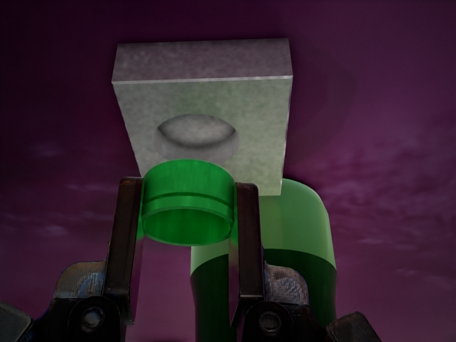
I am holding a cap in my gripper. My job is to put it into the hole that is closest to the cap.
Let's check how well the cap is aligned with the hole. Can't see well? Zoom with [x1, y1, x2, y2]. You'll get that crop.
[60, 50, 270, 260]
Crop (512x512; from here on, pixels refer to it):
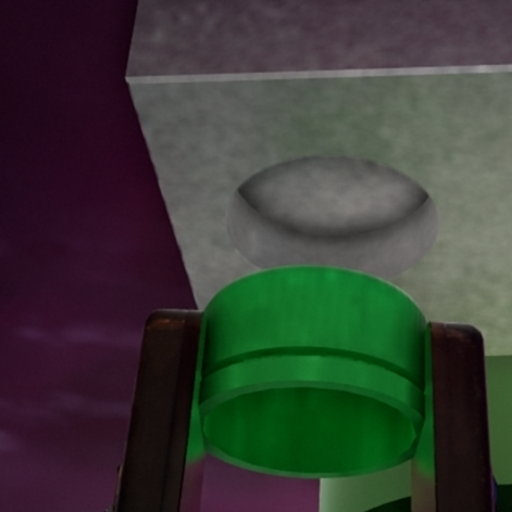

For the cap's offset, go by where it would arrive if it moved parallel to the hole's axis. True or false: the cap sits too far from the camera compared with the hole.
False

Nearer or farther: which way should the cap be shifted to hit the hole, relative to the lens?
Farther

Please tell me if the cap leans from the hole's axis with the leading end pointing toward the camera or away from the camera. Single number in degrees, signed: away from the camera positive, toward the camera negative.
-5

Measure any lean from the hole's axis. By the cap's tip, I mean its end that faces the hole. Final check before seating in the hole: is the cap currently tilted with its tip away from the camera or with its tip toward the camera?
It is tilted with its tip 5° toward the camera.
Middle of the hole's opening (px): (332, 225)
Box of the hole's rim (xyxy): [225, 154, 438, 287]
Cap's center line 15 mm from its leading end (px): (310, 422)
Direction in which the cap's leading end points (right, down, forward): [0.01, -0.86, 0.51]
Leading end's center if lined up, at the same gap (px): (329, 333)
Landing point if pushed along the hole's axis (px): (320, 208)
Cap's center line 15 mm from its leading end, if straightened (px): (312, 418)
